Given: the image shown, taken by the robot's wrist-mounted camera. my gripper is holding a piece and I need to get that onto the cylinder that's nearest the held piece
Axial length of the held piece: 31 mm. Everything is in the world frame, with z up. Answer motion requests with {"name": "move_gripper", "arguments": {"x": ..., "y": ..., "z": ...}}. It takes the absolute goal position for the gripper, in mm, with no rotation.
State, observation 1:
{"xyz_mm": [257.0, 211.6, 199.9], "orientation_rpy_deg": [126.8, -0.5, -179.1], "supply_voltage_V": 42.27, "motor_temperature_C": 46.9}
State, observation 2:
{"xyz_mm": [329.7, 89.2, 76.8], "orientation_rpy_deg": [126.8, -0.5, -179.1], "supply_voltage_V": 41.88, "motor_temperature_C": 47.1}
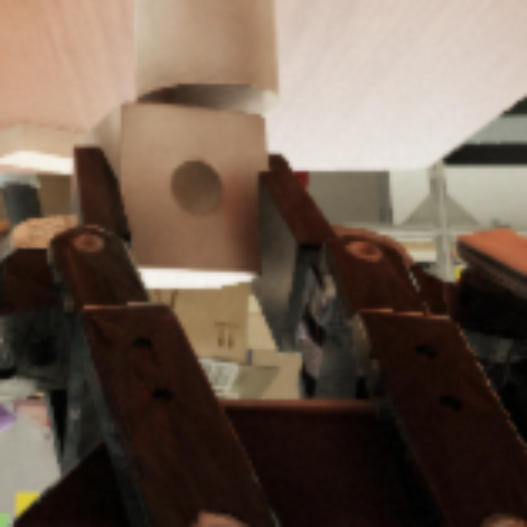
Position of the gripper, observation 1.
[257.0, 211.6, 199.9]
